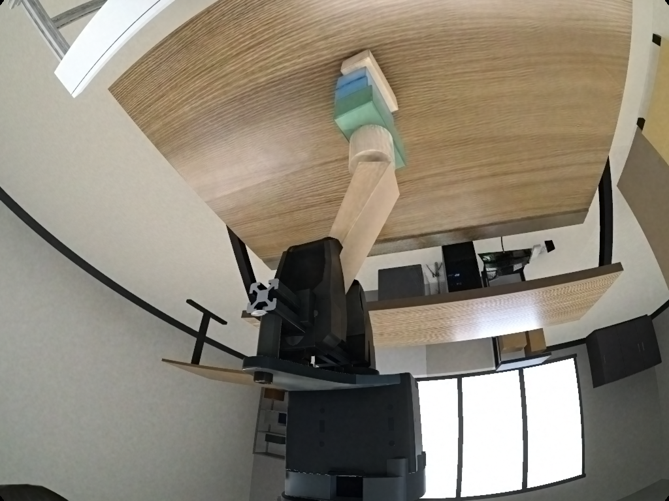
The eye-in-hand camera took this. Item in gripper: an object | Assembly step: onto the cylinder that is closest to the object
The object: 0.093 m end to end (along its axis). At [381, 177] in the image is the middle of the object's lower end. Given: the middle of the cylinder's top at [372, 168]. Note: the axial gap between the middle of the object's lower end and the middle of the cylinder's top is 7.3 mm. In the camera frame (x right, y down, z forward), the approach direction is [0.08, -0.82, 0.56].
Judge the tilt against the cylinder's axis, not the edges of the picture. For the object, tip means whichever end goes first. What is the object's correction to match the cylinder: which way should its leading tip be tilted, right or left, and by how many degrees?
Left, 20 degrees
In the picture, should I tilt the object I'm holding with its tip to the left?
Yes
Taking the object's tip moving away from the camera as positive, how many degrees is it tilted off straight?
-5°
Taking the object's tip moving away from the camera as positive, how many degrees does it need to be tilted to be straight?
5°
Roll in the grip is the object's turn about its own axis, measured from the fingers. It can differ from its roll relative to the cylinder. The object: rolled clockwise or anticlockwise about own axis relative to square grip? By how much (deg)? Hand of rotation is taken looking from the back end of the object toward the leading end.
Clockwise, 3°
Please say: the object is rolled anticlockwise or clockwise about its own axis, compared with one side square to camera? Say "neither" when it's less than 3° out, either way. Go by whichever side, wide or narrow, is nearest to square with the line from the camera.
Anticlockwise
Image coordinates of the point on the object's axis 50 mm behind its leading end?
[351, 243]
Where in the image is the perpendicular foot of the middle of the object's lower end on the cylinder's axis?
[372, 176]
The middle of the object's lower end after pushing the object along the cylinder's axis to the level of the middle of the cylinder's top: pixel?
[381, 169]
